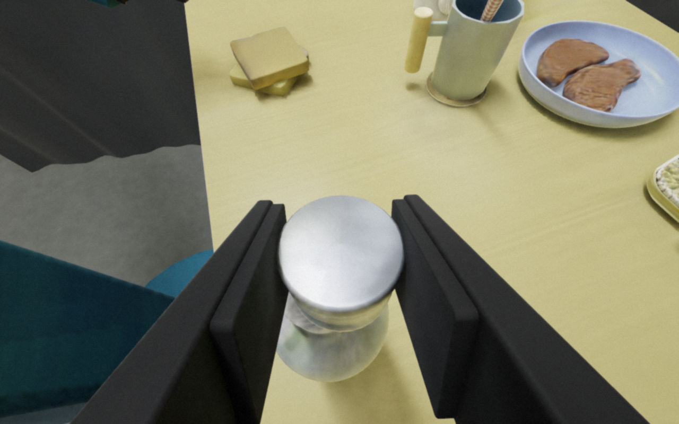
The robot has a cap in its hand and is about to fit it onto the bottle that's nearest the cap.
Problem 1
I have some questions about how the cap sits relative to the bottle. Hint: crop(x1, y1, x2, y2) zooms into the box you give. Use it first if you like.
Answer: crop(180, 130, 430, 380)
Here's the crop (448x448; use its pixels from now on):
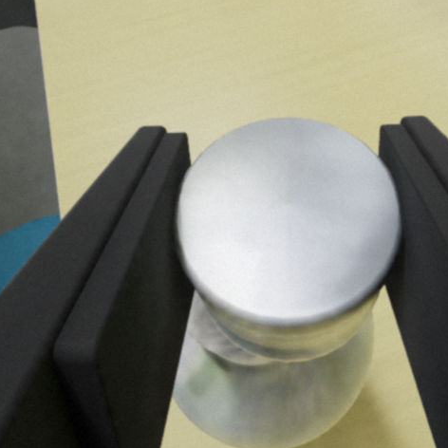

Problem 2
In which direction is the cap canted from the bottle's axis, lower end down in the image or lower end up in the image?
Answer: Down

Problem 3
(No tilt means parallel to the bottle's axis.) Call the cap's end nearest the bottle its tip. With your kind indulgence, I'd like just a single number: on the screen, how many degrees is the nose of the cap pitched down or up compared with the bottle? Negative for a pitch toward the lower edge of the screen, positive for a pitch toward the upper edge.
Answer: -6°

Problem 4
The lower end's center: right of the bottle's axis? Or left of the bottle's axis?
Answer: Right

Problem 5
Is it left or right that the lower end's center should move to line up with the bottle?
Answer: Left

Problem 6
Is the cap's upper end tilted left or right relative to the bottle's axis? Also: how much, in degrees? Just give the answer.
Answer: Right, 1 degree

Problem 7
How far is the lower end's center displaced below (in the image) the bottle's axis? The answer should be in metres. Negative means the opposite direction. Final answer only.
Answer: +0.001

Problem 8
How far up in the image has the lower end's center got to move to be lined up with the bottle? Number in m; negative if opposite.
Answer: +0.001
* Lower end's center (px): (289, 267)
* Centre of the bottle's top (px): (242, 281)
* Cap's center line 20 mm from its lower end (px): (287, 212)
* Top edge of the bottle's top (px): (245, 213)
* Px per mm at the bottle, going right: 5.2
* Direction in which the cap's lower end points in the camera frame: [0.02, 0.55, 0.83]
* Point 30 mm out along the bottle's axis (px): (217, 233)

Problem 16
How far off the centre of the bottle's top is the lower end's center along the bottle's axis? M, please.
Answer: Hard to tell when looking along the axis: probably 0.009 to 0.020 m. A side view would help.
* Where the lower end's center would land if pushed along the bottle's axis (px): (291, 287)
